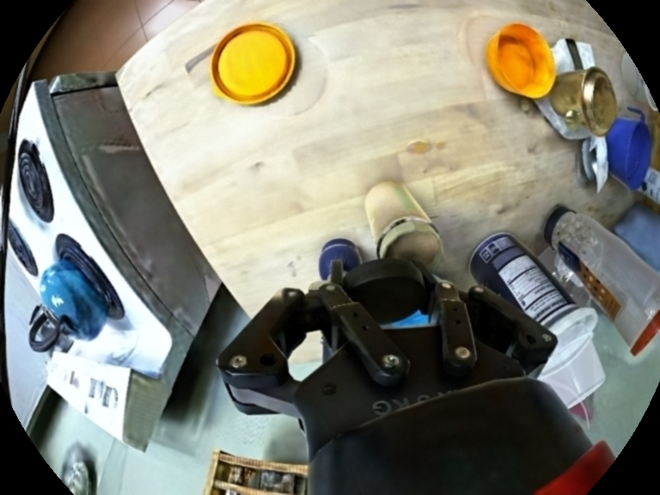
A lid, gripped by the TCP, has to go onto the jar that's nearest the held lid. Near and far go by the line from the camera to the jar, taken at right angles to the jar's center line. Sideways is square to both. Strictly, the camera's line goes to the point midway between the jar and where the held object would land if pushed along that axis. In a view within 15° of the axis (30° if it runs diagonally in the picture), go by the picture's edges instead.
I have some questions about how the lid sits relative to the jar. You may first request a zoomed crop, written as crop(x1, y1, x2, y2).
crop(270, 160, 490, 380)
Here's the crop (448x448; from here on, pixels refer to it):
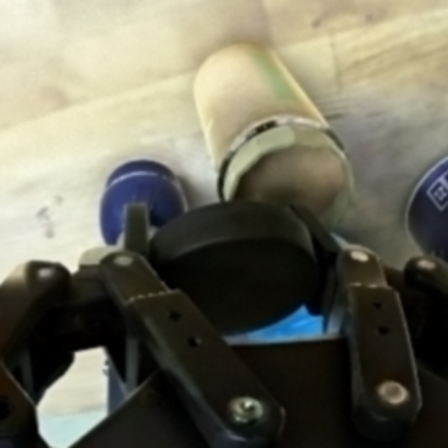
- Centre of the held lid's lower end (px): (227, 258)
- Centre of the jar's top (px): (292, 199)
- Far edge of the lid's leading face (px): (245, 300)
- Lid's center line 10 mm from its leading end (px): (231, 286)
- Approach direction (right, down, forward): [0.03, -0.54, 0.84]
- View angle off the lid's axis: 52.7°
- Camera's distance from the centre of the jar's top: 16.6 cm
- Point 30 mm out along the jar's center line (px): (317, 260)
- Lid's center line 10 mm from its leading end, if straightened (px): (232, 282)
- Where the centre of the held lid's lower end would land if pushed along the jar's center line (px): (219, 215)
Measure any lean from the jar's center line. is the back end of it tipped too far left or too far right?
left
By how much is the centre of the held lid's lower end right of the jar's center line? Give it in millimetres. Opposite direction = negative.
-25
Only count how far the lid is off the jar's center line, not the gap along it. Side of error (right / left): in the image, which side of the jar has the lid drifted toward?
Left
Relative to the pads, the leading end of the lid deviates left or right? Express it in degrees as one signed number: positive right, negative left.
0.7
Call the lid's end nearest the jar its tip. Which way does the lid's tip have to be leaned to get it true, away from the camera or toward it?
Away
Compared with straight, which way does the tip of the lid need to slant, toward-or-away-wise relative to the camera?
Away from the camera
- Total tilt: 9.8°
